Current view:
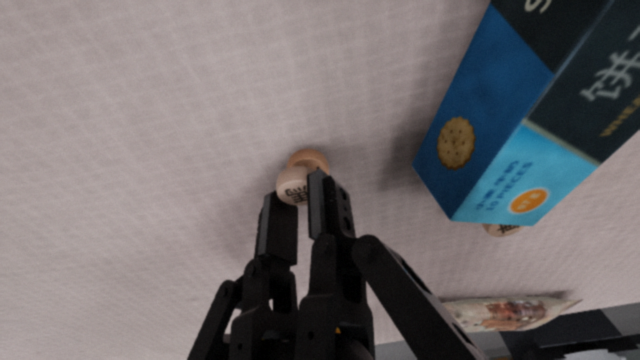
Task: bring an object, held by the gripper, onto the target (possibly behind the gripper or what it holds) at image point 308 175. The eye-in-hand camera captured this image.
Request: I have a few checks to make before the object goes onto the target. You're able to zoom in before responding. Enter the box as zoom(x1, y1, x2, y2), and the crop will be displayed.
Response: zoom(240, 150, 340, 250)
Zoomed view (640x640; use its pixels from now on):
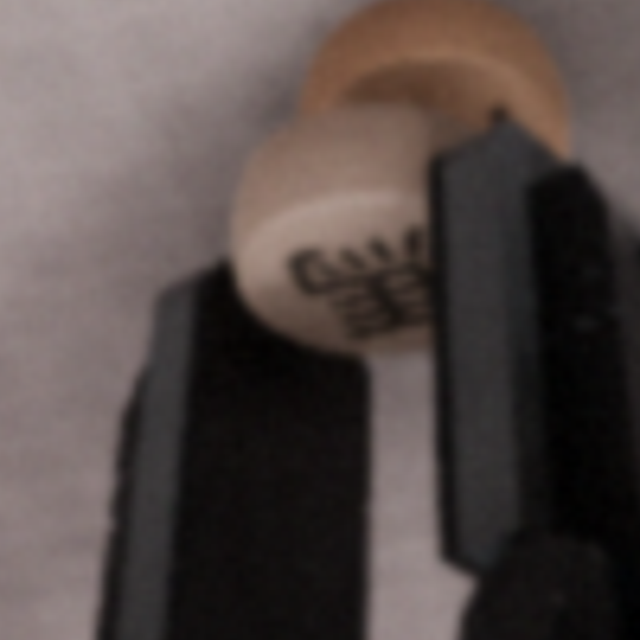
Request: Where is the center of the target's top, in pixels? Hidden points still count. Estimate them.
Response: (435,161)
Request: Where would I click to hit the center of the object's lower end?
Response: (379,187)
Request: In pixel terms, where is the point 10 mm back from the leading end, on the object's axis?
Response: (379,279)
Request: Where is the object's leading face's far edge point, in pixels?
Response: (384,267)
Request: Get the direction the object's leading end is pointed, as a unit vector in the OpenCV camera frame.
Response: [-0.05, -0.79, 0.61]
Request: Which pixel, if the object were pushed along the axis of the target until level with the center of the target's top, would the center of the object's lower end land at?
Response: (379,157)
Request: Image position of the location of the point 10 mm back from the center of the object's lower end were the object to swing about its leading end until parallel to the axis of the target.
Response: (380,265)
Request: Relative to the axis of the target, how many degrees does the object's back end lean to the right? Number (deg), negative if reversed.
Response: -1
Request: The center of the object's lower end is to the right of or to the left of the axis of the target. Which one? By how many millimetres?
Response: Left, 5.1 mm
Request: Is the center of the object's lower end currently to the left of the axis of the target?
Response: Yes
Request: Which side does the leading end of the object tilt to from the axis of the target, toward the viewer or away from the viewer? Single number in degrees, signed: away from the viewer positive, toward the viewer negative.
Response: -11
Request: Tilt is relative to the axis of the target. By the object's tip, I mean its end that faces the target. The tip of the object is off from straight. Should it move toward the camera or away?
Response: away
